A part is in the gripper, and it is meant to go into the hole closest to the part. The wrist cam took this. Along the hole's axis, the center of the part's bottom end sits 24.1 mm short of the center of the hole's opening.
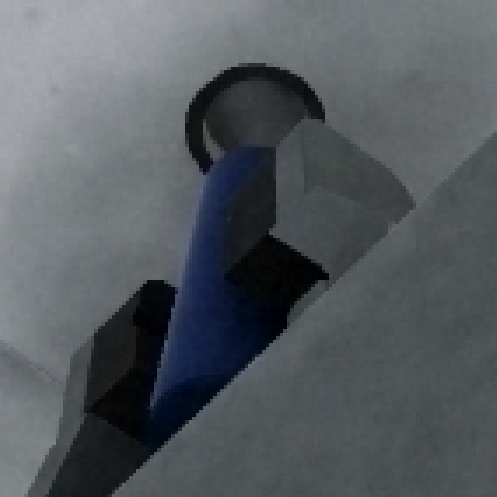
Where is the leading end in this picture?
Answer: (259, 196)
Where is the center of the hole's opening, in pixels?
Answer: (257, 130)
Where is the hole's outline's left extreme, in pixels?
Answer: (202, 131)
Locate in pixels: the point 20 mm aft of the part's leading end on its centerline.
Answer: (247, 279)
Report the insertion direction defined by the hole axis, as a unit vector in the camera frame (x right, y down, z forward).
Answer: [0.01, -0.23, 0.97]
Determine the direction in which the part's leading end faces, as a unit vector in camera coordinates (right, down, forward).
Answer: [0.10, -0.33, 0.94]
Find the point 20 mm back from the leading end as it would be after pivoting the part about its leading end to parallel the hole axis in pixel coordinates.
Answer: (260, 264)
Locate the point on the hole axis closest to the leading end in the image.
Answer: (258, 195)
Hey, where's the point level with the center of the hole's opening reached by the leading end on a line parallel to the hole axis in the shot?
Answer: (258, 130)
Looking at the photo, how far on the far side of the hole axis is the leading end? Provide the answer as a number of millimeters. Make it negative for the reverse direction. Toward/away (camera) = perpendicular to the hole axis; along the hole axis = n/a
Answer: 0.1
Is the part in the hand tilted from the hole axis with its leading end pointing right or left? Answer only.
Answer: right
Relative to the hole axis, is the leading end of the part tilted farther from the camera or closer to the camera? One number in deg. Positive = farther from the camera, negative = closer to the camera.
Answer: -6
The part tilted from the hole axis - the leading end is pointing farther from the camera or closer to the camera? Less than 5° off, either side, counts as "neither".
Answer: closer
